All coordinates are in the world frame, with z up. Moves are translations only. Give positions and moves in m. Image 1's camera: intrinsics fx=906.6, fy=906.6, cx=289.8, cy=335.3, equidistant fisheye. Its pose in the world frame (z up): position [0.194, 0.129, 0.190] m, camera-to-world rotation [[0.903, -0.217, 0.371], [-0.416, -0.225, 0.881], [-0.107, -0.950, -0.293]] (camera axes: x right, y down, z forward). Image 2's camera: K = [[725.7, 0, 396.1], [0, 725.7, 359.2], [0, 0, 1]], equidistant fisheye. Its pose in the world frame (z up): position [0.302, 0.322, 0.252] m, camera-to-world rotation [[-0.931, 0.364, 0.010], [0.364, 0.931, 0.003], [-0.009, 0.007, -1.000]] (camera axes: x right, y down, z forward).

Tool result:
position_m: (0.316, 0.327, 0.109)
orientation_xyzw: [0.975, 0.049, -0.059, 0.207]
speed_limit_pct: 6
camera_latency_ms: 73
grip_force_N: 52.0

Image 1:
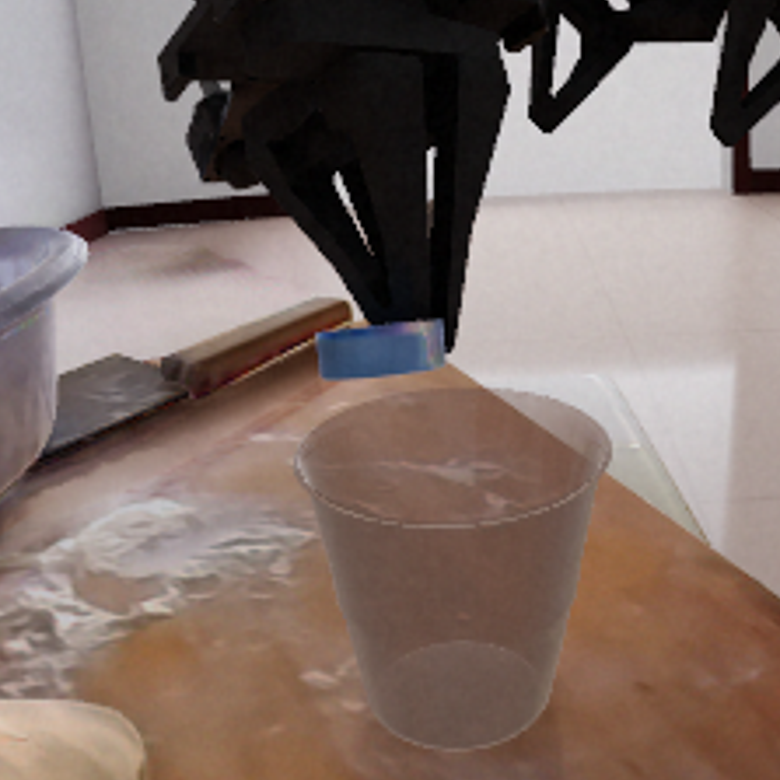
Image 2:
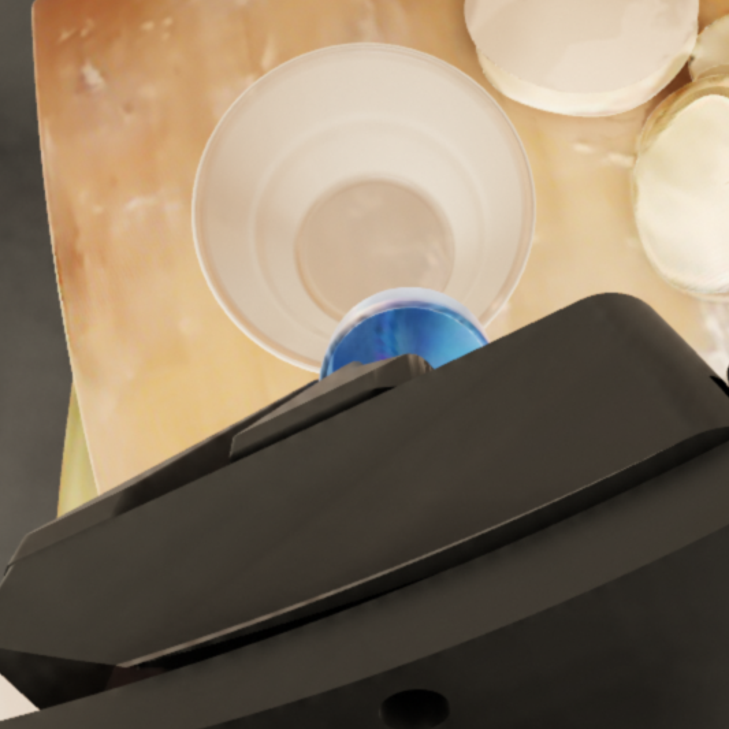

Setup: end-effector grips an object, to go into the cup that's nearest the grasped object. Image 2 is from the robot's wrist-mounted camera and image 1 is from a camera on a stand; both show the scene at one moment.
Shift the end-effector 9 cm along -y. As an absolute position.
(0.316, 0.237, 0.109)
